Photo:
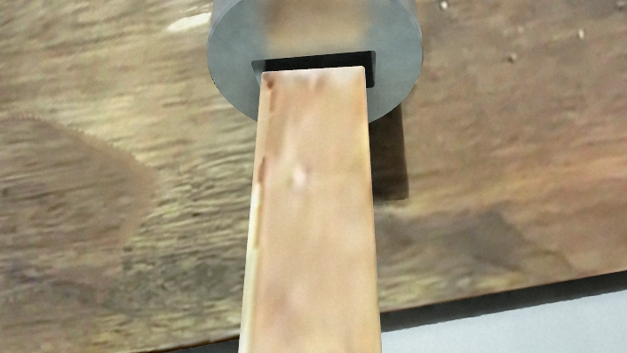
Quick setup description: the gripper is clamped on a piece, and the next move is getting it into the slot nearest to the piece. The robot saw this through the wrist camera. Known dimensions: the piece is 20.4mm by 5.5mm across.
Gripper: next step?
Move the piece 5 mm away from the camera. Then push it straight in.
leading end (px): (313, 77)
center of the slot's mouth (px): (315, 74)
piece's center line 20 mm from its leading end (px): (312, 164)
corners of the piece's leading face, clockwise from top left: (261, 70), (364, 64), (364, 83), (266, 89)
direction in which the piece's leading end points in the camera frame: [0.00, -0.91, 0.42]
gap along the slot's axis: 5 mm
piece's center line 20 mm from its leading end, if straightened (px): (313, 163)
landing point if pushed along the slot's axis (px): (313, 58)
